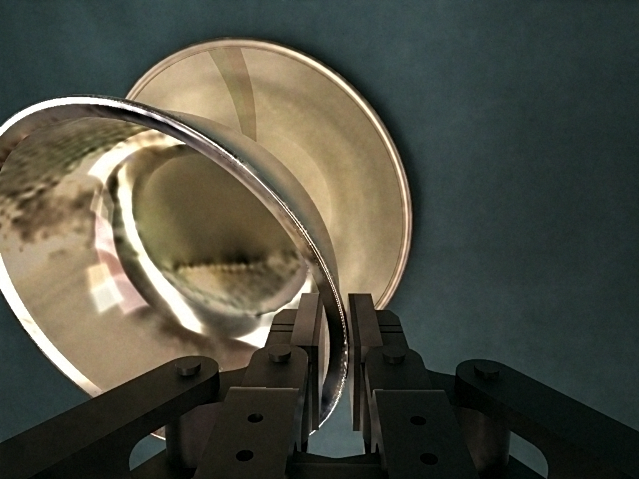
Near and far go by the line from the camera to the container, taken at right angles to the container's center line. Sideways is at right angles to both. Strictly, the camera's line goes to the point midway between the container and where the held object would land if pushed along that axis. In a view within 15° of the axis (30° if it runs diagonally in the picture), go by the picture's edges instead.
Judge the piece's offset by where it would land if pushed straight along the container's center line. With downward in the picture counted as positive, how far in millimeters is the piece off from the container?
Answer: +1 mm
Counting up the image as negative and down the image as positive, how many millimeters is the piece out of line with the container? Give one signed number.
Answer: +1 mm
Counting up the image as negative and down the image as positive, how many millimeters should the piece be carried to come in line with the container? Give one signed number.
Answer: -1 mm
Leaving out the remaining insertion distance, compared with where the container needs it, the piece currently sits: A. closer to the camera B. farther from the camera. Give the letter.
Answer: B
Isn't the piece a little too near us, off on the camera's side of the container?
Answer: No
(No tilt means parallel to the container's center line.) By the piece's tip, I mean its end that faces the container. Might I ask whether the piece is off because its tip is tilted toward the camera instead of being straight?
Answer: Yes
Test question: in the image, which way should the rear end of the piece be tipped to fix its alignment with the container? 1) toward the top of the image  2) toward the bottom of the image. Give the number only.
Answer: 1
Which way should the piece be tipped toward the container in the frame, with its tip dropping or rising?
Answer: dropping
